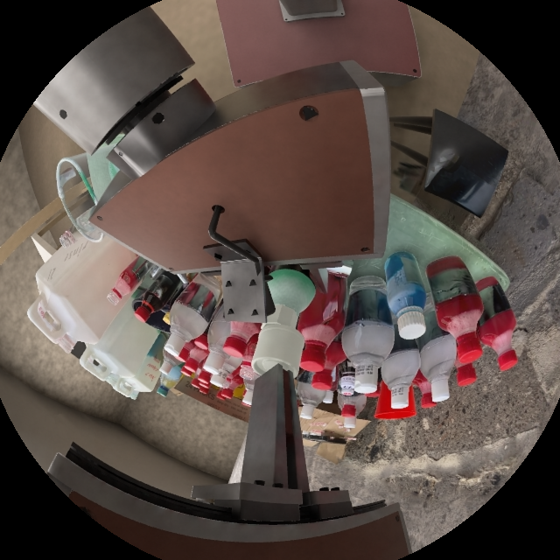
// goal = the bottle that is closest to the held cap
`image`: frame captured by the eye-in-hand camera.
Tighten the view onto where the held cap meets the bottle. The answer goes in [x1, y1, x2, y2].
[220, 290, 330, 400]
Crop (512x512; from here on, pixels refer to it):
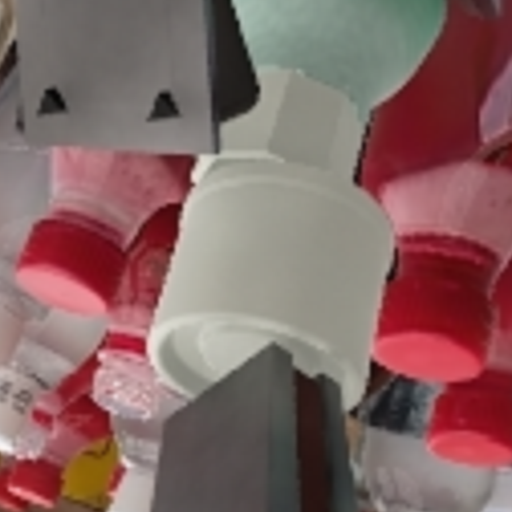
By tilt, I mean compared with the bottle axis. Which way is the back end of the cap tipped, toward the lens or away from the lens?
Toward the lens
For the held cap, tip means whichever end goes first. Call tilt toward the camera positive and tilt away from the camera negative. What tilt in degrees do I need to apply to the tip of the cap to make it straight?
+8°
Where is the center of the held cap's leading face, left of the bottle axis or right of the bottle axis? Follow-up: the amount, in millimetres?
4.9 mm right
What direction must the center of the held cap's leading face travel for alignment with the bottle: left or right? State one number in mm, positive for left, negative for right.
+4.9
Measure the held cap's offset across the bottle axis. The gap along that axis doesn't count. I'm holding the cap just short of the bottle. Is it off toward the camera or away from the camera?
It's off toward the camera.
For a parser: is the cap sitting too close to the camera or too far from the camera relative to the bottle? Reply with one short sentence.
It is too close to the camera.
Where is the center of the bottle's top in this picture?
(266, 195)
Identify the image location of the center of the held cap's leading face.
(290, 224)
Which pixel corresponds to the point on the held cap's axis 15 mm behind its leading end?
(270, 308)
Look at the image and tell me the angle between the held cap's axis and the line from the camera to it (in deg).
53
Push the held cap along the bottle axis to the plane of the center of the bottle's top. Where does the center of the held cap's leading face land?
(307, 166)
